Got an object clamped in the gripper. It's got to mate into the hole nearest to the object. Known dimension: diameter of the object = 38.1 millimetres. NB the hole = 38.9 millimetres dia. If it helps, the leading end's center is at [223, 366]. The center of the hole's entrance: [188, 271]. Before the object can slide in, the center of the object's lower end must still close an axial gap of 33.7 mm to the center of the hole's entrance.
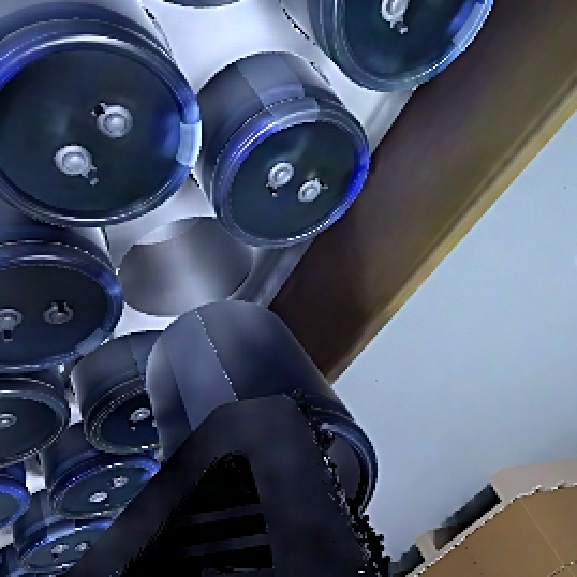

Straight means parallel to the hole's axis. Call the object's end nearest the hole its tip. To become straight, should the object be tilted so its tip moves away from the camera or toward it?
It should be tilted so its tip moves toward the camera.
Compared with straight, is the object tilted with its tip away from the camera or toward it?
It's tilted with its tip away from the camera.
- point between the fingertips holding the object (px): [296, 468]
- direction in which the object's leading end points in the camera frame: [-0.39, -0.46, 0.80]
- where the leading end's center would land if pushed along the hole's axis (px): [181, 274]
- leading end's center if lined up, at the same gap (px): [231, 363]
